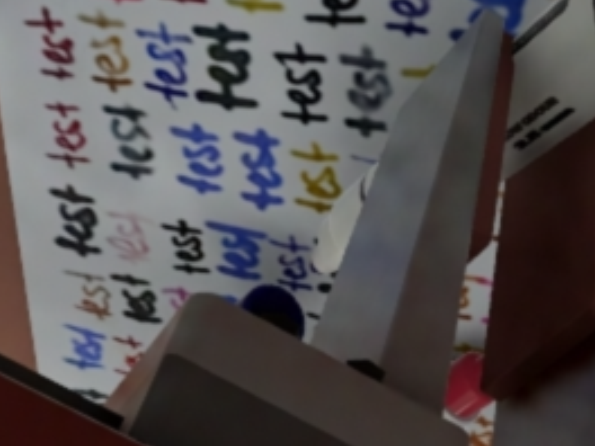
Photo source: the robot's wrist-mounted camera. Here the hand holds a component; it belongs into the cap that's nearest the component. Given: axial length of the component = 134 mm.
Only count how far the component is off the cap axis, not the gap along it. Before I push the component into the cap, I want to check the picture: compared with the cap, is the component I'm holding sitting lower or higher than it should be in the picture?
higher

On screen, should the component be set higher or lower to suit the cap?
lower

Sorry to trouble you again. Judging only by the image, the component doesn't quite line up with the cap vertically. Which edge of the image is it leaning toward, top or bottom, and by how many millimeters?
Top, 3 mm

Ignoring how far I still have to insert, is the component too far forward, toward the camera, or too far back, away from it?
It's too far back.

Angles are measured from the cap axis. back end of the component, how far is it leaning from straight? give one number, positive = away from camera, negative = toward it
-15.9°

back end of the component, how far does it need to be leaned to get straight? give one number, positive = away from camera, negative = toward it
+15.9°

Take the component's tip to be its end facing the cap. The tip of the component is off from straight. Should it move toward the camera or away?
toward
